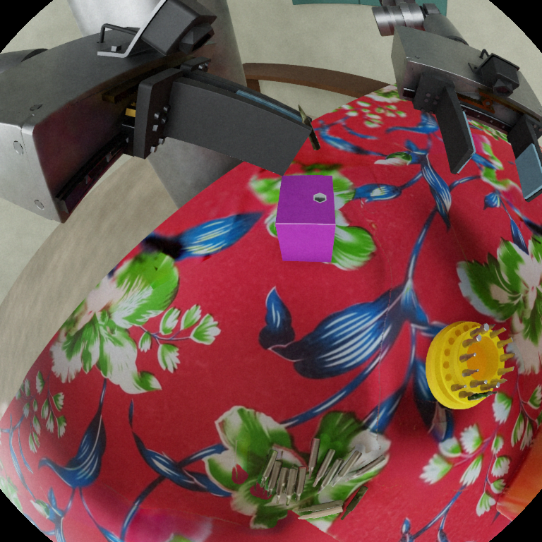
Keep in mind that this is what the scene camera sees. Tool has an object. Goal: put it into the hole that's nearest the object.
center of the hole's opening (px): [319, 197]
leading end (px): [317, 148]
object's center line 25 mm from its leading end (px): [298, 105]
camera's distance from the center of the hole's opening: 14.3 cm
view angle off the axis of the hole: 46 deg
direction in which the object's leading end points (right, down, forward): [0.43, 0.54, 0.72]
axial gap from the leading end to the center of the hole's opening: 0.0315 m
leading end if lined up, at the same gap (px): [319, 153]
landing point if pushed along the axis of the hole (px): [317, 192]
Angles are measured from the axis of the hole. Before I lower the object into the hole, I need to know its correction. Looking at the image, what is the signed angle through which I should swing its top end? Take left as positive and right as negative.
-18°
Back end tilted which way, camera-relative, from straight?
Away from the camera.
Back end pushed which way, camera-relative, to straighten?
Toward the camera.
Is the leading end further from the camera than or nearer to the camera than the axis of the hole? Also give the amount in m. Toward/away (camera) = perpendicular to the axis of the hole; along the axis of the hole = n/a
further, 0.0045 m
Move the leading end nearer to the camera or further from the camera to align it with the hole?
nearer
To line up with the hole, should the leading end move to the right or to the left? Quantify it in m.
right, 0.0012 m
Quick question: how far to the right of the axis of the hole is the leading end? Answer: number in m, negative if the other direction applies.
-0.0012
